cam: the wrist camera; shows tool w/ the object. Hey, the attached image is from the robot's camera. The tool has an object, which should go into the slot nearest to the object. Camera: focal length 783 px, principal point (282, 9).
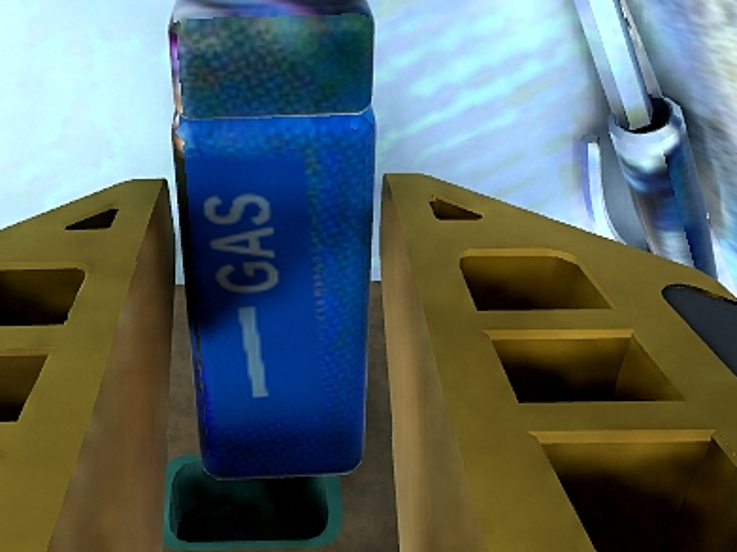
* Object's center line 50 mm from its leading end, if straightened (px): (282, 170)
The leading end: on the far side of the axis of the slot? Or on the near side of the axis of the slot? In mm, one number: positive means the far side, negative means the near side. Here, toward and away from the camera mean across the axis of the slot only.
-0.2
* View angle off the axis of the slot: 27.8°
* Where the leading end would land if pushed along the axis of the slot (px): (281, 499)
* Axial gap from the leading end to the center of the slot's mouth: 11.8 mm
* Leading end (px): (281, 451)
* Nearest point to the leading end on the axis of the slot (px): (247, 451)
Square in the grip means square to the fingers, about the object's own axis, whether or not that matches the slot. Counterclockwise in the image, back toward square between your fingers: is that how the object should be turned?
No
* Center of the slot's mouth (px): (249, 498)
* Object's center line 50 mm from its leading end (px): (274, 140)
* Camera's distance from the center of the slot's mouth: 13.2 cm
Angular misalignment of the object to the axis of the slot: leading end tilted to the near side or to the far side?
Near side
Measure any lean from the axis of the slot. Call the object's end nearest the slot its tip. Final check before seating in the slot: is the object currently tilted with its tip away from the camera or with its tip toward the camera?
It is tilted with its tip 5.8° toward the camera.
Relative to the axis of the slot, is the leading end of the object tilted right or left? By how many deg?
Right, 0.8°
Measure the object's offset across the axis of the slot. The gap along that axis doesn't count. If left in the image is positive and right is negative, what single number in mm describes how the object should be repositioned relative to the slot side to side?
+4.7 mm
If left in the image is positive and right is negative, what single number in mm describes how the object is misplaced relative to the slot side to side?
-4.7 mm
